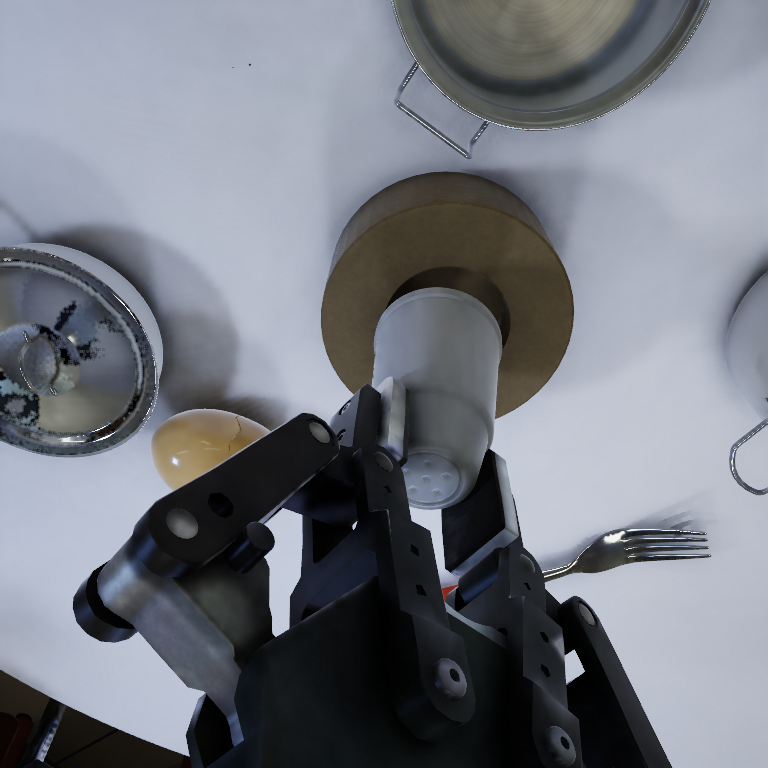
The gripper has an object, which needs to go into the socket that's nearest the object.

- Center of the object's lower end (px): (437, 341)
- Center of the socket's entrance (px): (446, 326)
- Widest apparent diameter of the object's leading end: 126 px
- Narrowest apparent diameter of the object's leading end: 106 px
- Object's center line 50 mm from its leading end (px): (429, 431)
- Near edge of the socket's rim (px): (440, 266)
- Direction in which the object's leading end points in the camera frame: [0.11, -0.59, 0.80]
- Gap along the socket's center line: 19.8 mm
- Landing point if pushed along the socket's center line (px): (435, 317)
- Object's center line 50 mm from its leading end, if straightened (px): (445, 419)
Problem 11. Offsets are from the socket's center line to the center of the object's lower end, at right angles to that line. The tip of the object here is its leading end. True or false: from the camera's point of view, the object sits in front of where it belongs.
True
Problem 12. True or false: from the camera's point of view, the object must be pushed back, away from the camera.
True
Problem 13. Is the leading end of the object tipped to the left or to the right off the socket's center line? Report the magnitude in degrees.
Right, 5.8°
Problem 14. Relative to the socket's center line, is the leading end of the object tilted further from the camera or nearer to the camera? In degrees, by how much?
Nearer, 4.4°
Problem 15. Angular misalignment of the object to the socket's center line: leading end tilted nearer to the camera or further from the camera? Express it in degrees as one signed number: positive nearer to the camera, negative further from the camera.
4.4
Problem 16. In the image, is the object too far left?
Yes
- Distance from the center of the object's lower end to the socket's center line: 5.6 mm
